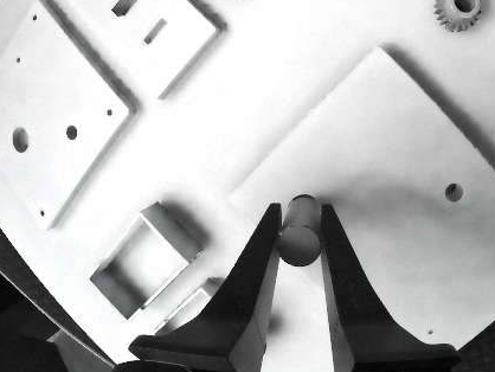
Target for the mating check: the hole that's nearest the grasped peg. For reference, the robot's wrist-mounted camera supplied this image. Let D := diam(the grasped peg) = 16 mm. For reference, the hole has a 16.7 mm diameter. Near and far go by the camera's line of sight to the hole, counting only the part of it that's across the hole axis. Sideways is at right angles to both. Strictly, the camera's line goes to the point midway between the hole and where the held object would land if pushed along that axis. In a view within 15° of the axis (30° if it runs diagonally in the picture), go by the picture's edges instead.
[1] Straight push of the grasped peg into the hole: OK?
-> Not yet. Tilt the grasped peg's back end 4° left and 4° away from the camera, pivoting on its leading end. Then guide it straight in.
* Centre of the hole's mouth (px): (304, 211)
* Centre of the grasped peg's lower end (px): (303, 213)
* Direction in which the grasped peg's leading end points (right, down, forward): [0.04, -0.08, 1.00]
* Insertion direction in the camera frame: [0.13, -0.12, 0.98]
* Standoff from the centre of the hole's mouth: 3.9 mm
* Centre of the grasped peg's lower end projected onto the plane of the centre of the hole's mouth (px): (304, 211)
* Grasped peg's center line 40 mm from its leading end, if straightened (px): (290, 242)
